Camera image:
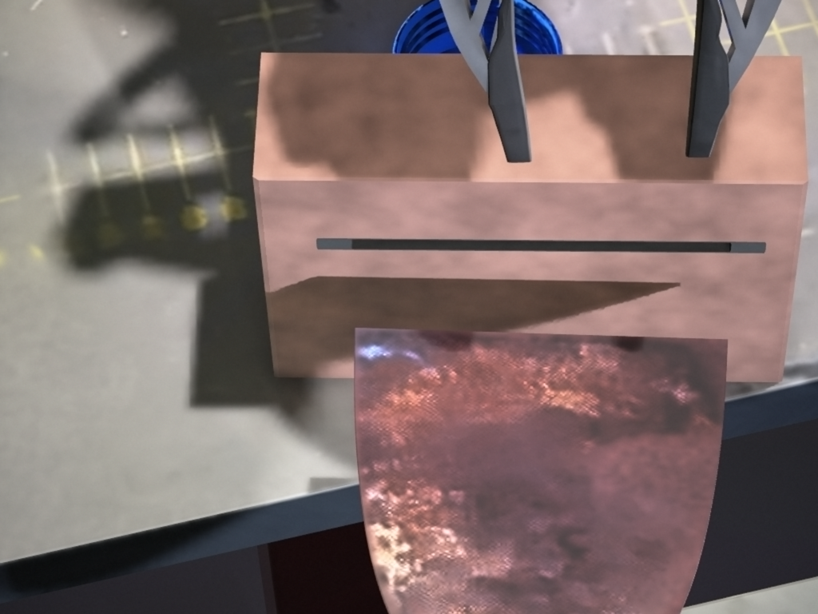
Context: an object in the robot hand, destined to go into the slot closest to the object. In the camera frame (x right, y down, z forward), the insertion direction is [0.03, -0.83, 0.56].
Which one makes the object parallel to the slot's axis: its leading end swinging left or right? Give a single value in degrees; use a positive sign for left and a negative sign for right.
1
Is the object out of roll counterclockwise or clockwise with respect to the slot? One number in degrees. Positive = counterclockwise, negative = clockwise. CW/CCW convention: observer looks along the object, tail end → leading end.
-1
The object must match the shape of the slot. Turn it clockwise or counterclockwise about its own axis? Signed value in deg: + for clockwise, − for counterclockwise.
-1
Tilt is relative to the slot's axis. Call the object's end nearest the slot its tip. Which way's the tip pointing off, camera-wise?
Away from the camera.
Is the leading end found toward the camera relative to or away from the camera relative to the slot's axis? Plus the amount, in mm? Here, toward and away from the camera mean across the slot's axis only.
Away, 3.2 mm
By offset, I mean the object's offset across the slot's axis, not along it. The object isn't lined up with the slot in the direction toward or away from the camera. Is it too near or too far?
Too far
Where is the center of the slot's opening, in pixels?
[540, 245]
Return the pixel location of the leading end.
[540, 334]
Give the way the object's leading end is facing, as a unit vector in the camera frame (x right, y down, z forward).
[0.05, -0.69, 0.72]
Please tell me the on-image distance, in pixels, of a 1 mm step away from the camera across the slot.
2.7
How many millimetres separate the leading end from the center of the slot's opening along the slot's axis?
20.9 mm
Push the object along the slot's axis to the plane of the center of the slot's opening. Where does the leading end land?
[541, 254]
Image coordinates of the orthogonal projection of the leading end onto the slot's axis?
[540, 325]
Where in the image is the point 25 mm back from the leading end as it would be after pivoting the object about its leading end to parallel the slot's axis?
[540, 432]
